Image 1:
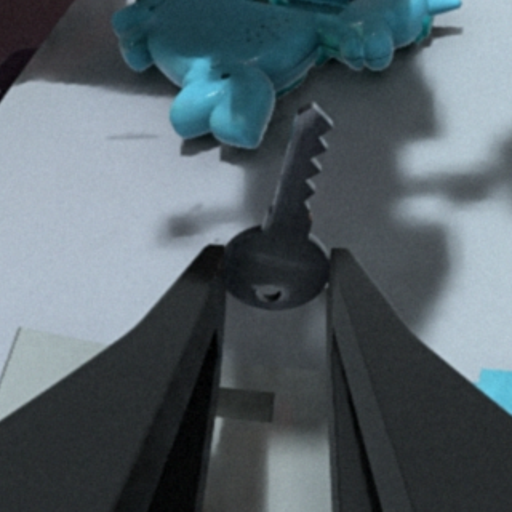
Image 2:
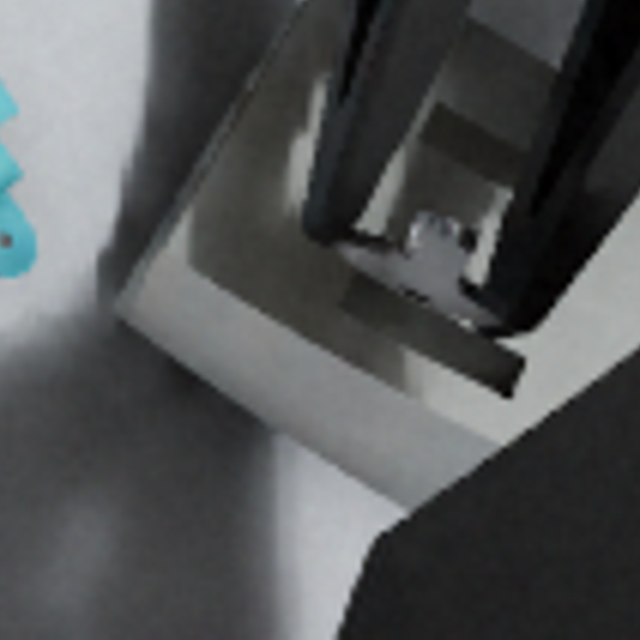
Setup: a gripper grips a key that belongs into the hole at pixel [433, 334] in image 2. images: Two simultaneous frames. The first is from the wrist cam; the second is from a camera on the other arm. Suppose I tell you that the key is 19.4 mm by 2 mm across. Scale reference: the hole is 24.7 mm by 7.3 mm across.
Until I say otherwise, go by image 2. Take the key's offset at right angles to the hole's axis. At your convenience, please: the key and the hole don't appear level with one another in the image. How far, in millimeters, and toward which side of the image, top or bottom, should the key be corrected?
Toward the top, 8 mm

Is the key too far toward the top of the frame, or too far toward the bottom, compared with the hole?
Too far toward the bottom

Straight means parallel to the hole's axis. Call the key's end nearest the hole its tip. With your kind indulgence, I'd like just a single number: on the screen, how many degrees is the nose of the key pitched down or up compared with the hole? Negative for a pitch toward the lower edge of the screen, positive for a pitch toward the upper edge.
+14°

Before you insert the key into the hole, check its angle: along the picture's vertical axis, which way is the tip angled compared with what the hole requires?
Up

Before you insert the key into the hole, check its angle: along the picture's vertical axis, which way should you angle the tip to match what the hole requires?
Down

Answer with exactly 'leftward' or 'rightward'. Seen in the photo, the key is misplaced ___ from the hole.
leftward

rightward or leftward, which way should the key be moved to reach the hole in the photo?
rightward

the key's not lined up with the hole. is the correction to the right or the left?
to the right

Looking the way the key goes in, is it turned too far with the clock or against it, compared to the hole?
Against it

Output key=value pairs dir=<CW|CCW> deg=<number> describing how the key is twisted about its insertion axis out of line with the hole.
dir=CCW deg=2

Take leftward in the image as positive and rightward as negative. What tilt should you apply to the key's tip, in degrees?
5°

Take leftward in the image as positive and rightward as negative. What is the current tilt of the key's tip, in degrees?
-5°
